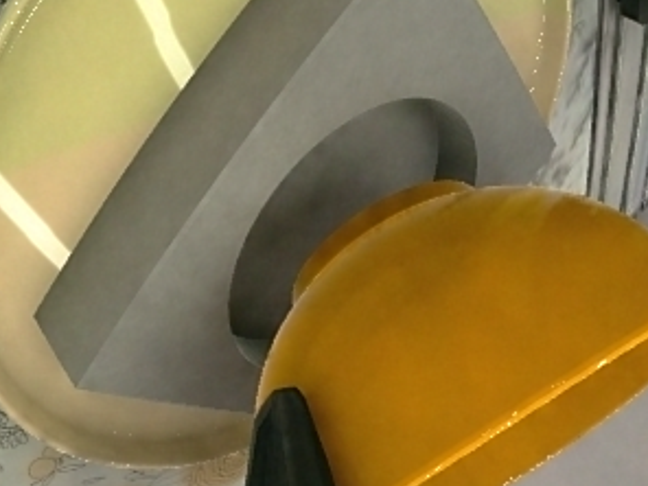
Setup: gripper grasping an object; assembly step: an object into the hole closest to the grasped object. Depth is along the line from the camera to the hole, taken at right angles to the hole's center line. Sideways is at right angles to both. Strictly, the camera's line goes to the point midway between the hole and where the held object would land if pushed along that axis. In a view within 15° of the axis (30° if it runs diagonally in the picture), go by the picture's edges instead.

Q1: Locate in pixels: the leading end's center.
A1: (389,256)
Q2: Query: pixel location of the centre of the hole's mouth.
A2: (366,246)
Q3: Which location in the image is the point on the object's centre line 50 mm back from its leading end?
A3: (499,427)
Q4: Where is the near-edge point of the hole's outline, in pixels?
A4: (282,179)
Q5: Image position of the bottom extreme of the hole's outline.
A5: (265,370)
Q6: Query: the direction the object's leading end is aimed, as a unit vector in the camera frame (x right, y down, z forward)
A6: [-0.48, -0.76, 0.44]
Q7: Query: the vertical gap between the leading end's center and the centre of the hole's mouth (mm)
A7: 10.0 mm
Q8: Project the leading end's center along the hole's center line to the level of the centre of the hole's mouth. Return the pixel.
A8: (363,234)
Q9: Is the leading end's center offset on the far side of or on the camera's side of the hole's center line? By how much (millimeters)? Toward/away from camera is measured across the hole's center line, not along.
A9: camera's side, 4.7 mm
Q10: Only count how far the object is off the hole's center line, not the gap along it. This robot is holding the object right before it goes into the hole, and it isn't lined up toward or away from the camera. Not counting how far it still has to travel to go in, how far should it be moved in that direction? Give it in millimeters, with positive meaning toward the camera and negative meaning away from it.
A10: -4.7 mm
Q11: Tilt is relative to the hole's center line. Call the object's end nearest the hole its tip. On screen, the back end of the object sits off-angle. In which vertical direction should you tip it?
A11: Up
